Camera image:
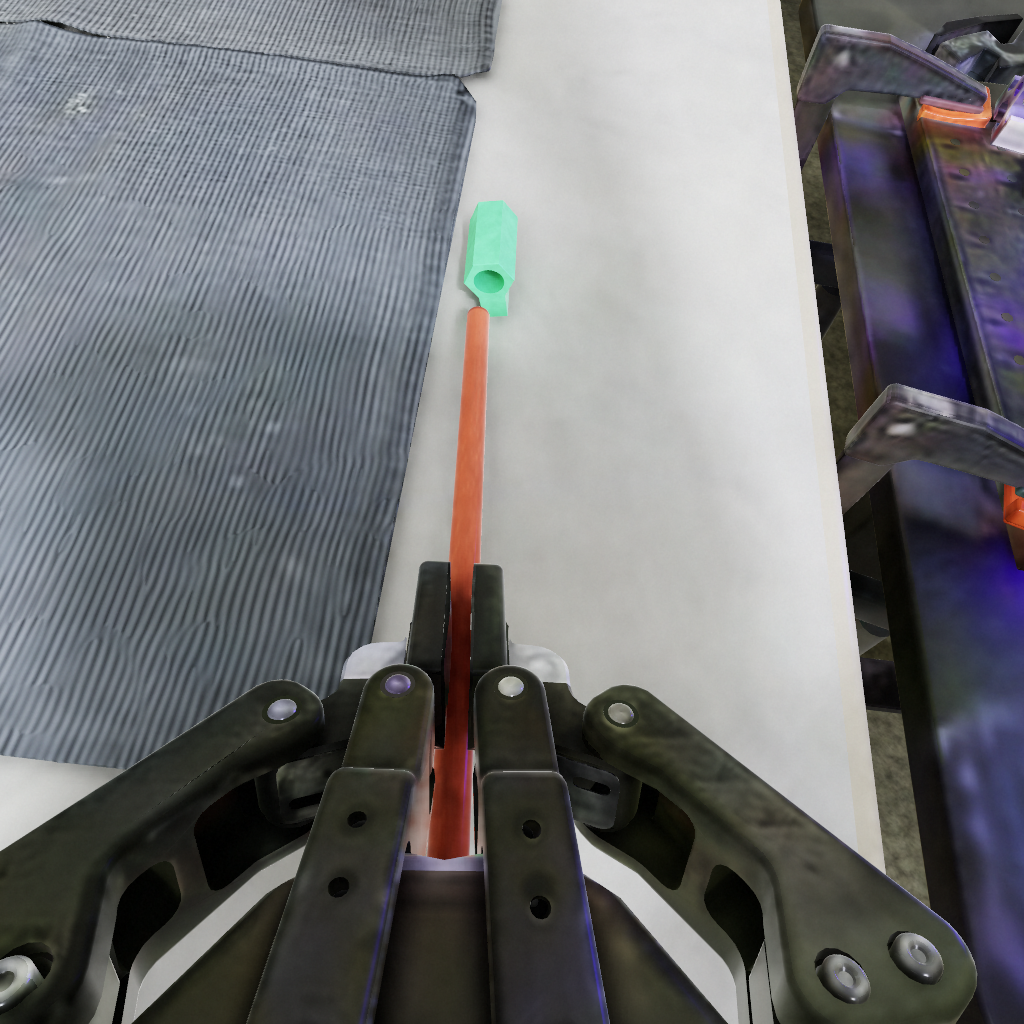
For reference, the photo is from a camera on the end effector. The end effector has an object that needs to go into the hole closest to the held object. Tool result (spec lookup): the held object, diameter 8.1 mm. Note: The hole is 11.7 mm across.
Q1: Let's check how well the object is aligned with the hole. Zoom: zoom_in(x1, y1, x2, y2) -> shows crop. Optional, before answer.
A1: zoom_in(370, 190, 570, 390)
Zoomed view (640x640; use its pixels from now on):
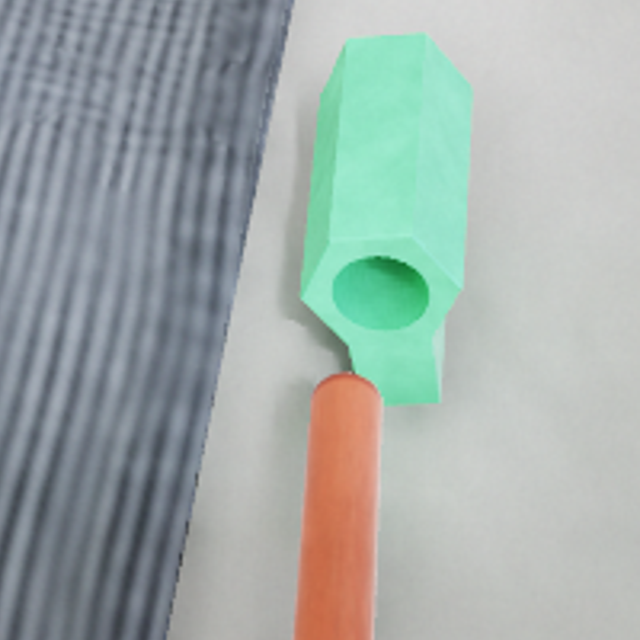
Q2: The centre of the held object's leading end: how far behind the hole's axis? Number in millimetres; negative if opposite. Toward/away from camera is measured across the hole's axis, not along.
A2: -5.4
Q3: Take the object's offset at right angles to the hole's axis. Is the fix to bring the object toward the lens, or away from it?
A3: Away from the lens, 5.4 mm.
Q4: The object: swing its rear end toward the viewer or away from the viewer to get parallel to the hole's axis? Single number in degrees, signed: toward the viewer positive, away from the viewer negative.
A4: -14
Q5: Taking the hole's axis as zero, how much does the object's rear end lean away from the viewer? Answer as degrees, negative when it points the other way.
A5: -14
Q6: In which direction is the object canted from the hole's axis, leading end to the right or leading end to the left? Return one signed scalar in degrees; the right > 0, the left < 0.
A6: -1
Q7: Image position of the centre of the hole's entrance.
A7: (380, 294)
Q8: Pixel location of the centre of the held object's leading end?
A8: (346, 401)
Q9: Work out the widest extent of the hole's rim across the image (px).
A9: 98 px
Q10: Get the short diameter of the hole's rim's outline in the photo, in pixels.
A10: 74 px
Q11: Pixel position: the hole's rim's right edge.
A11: (429, 299)
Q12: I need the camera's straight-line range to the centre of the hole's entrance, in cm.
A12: 27.7 cm
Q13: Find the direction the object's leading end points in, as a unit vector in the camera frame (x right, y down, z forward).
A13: [0.00, -0.76, 0.66]
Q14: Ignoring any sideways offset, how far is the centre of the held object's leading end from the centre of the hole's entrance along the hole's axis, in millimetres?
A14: 22.4 mm
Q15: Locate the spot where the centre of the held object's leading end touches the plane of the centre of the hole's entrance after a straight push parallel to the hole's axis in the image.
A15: (358, 257)
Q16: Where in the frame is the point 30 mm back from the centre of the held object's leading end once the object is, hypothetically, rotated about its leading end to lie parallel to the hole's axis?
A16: (329, 614)
